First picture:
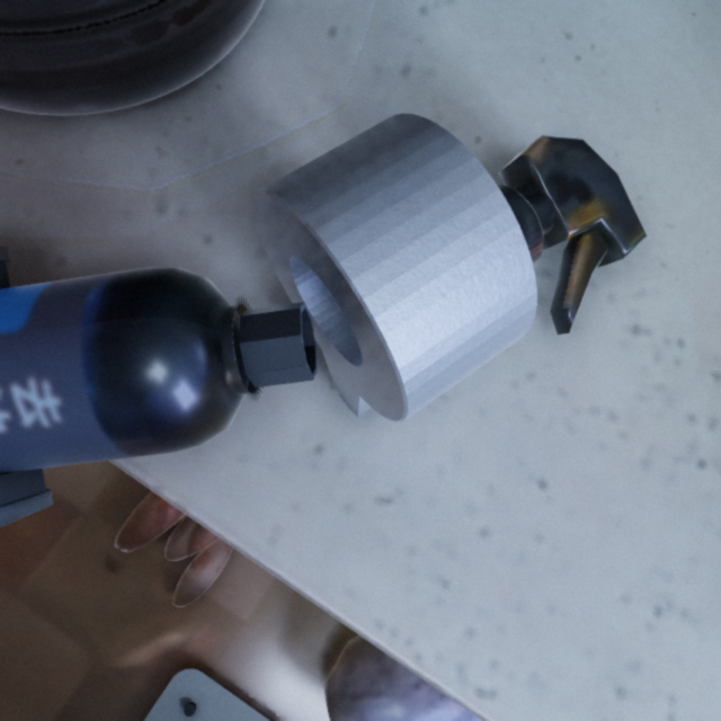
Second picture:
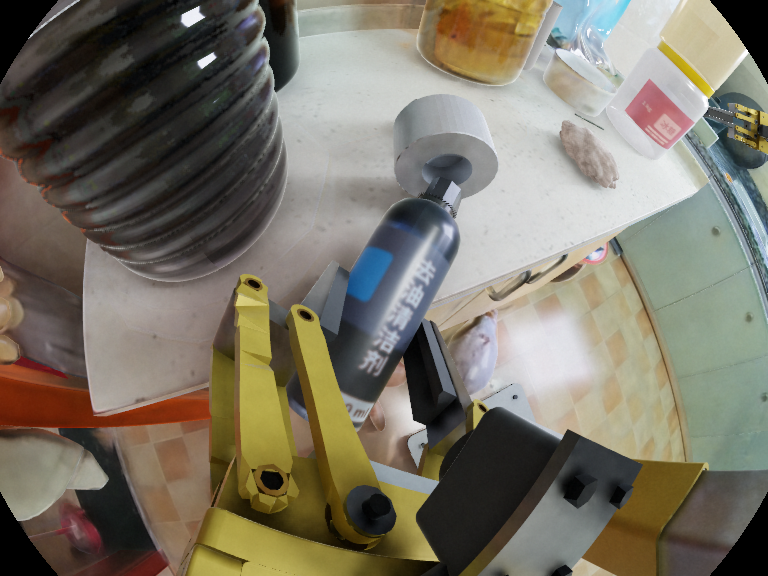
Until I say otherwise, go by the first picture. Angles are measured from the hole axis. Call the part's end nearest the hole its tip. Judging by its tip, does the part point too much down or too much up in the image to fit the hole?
down
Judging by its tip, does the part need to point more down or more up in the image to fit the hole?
up
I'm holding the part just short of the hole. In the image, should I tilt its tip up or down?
Up
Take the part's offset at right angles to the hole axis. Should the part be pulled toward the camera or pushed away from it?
pulled
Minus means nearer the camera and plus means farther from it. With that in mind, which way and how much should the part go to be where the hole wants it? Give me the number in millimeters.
-8.5 mm
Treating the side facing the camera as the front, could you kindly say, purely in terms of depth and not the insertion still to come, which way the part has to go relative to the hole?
Toward the front
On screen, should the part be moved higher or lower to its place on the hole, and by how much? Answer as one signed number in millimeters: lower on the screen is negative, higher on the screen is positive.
+3.8 mm
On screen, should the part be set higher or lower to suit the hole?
higher
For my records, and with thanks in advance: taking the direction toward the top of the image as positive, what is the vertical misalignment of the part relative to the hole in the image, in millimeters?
-3.8 mm
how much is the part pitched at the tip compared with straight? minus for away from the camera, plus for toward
+20.9°
